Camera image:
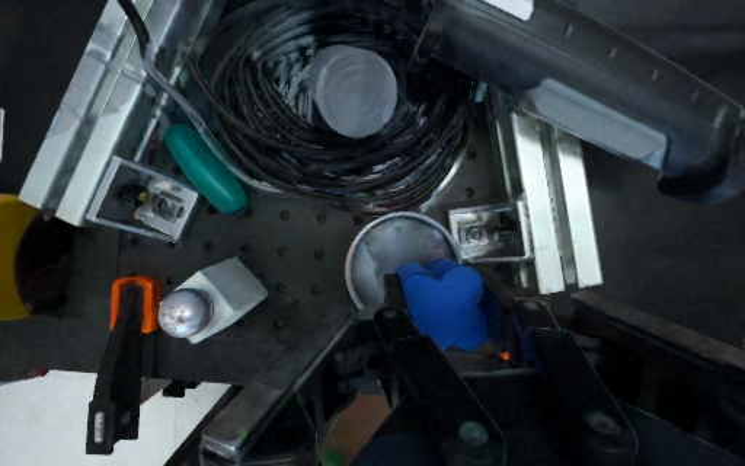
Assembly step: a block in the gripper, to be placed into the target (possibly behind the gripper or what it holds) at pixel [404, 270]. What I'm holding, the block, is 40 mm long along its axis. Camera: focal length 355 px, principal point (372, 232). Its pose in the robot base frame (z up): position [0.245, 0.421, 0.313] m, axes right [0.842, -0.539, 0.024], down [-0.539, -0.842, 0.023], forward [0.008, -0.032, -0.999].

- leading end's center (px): (428, 294)
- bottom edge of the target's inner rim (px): (404, 322)
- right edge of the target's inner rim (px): (456, 270)
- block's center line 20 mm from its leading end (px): (435, 302)
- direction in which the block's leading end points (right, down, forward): [-0.02, -0.01, 1.00]
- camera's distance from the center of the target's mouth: 19.6 cm
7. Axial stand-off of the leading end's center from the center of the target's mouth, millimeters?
Hard to tell from nearly end-on: roughly 0 to 10 mm. A side view would help.
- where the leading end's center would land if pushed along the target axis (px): (427, 292)
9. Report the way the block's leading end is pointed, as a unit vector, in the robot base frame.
[0.00, -0.02, -1.00]
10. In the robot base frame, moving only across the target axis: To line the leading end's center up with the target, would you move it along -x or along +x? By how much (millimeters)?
4.0 mm -x
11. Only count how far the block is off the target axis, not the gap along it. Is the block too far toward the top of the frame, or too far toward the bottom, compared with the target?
Too far toward the bottom
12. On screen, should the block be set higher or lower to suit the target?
higher
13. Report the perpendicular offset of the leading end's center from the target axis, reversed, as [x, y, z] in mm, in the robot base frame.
[-4.0, 17.2, 0.0]
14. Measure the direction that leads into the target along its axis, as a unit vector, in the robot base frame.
[0.00, 0.00, -1.00]
